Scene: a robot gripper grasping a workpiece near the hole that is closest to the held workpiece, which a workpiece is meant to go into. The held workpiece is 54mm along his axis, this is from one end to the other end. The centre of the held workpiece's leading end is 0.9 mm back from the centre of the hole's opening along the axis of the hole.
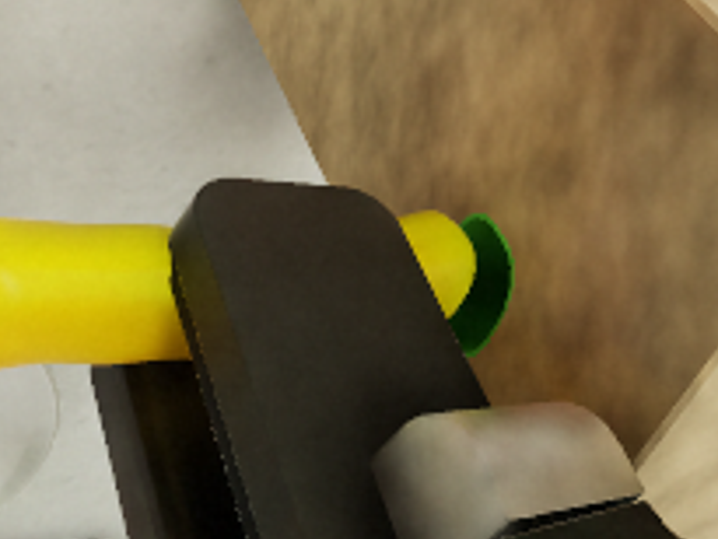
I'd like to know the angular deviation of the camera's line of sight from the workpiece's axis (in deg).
46
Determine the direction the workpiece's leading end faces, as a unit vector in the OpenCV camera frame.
[0.70, 0.07, 0.71]
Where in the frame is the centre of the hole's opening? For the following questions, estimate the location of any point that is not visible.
(470, 286)
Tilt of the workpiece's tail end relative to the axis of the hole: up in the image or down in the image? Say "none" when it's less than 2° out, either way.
Down
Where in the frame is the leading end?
(446, 270)
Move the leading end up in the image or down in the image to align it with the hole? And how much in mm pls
1.7 mm down
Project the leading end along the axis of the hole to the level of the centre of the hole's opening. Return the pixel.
(453, 270)
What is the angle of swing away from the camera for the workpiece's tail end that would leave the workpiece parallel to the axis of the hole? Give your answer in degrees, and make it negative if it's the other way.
11
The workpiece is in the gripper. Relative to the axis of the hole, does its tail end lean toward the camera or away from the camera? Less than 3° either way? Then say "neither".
Toward
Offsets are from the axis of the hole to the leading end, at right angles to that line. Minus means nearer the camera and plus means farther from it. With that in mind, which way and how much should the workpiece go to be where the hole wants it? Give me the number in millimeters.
-3.5 mm
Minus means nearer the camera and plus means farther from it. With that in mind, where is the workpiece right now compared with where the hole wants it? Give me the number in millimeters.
+3.5 mm
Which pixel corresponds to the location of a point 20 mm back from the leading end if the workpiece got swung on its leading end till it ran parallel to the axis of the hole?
(282, 270)
